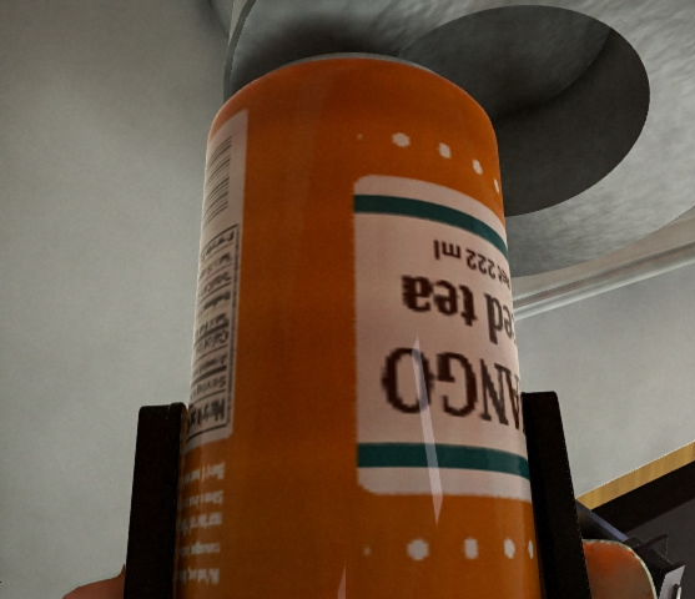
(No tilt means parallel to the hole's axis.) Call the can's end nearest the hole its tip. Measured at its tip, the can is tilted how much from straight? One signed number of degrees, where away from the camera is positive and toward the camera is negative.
-11°
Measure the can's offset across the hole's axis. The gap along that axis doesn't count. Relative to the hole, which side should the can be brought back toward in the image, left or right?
Right
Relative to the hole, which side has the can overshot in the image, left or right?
Left
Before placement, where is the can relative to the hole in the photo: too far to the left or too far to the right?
It's too far to the left.
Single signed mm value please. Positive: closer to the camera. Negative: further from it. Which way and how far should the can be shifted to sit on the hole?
-8.5
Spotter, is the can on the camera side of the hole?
Yes
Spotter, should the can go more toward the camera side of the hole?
No
